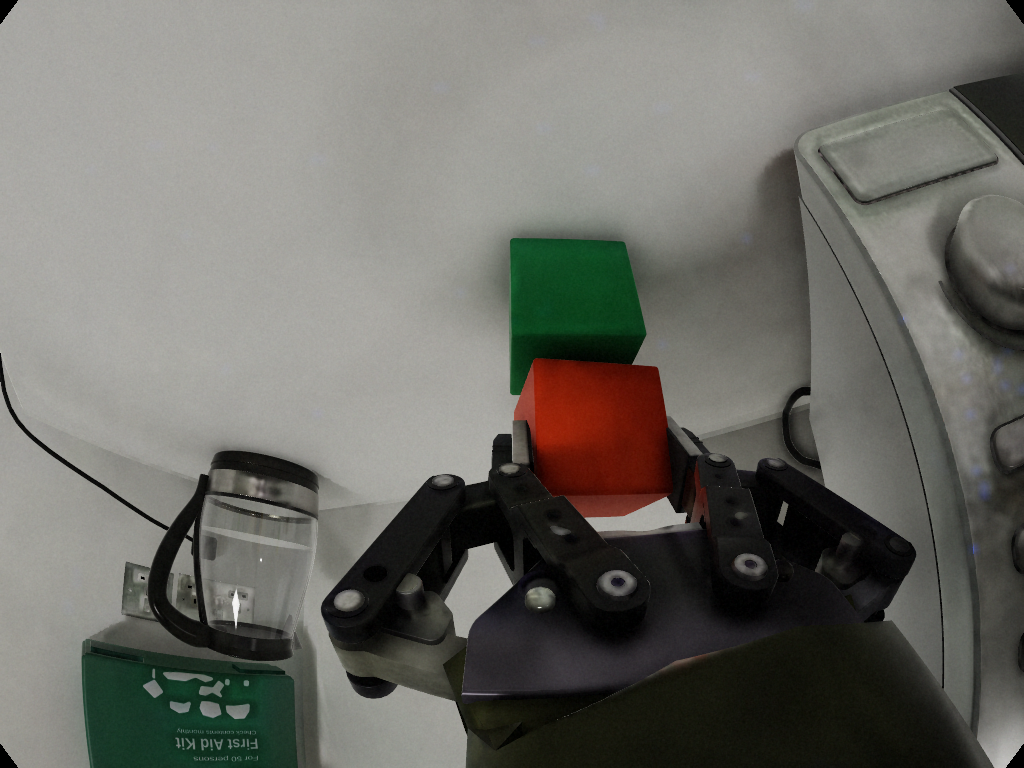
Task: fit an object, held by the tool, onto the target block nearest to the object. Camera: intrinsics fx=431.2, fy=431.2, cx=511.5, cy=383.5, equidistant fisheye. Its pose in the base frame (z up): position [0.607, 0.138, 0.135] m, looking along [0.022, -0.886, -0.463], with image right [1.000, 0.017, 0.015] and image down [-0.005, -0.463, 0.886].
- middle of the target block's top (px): (572, 368)
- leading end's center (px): (580, 389)
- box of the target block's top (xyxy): [509, 333, 648, 396]
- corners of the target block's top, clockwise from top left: (511, 333), (648, 335), (617, 395), (509, 396)
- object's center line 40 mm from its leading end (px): (588, 483)
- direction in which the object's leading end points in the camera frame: [-0.01, -0.89, 0.45]
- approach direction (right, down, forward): [-0.01, -0.89, 0.46]
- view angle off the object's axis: 64.7 degrees
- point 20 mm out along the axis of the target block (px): (576, 414)
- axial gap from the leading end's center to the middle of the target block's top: 4.6 mm
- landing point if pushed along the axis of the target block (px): (579, 380)

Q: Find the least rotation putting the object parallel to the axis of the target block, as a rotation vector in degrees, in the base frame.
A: [-1, 0, 0]

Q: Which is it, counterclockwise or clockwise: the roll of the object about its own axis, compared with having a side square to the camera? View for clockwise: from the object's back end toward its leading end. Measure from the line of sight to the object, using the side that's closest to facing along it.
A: clockwise

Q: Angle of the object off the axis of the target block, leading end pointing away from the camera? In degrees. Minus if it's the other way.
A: -1.0

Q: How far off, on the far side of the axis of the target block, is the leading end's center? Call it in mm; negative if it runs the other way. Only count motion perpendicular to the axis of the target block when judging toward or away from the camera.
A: 10.3

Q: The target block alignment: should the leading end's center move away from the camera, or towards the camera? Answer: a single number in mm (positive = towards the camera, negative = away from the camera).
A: 10.3

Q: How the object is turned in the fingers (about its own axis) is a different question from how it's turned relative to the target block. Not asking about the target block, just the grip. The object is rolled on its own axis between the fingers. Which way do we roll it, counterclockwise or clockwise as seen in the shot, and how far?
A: Counterclockwise, 9.3°

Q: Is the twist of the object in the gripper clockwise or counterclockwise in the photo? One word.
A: clockwise

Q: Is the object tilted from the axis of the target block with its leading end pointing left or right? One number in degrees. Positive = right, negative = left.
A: 0.4

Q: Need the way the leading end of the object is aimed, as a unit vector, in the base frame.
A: [0.00, 0.02, -1.00]

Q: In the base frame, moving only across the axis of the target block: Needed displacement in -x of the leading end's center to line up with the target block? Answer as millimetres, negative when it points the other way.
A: 4.6

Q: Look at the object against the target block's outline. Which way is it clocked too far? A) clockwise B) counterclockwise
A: A

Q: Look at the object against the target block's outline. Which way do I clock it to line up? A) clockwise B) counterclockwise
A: B

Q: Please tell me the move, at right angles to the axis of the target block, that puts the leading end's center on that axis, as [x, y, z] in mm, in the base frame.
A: [-4.6, 9.6, 0.0]
